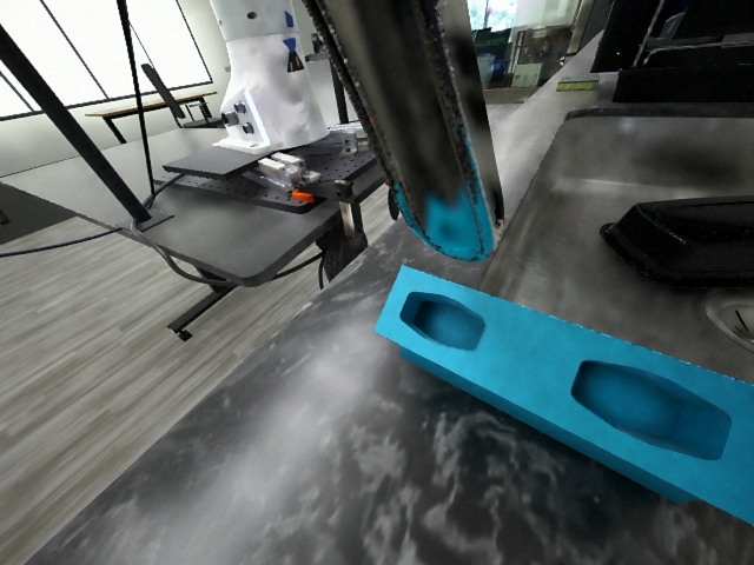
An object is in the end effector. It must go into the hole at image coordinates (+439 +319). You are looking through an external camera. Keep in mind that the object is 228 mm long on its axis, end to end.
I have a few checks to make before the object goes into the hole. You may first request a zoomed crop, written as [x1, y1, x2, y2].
[200, 40, 670, 510]
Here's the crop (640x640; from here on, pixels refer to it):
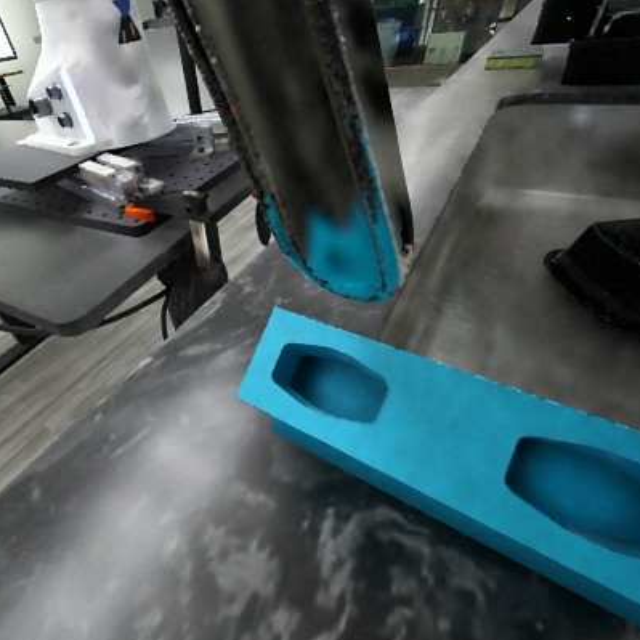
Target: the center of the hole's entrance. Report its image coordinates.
[325, 380]
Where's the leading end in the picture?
[354, 284]
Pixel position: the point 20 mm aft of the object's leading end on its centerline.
[341, 244]
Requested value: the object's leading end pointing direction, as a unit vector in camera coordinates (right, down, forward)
[0.40, 0.19, 0.90]
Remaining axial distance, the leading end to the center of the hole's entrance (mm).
Unclear from nearly end-on: roughly 4 to 15 mm. A look from the side would help.
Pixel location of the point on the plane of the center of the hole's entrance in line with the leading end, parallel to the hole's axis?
[359, 303]
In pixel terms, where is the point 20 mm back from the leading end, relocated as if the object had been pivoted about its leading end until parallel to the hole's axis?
[340, 238]
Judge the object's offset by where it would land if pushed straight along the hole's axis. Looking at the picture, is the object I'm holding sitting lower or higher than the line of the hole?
higher
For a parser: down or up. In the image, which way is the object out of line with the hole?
up
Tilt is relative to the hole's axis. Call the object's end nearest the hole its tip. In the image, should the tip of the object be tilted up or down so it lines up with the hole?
down
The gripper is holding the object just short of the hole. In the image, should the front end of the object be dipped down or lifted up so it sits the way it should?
down
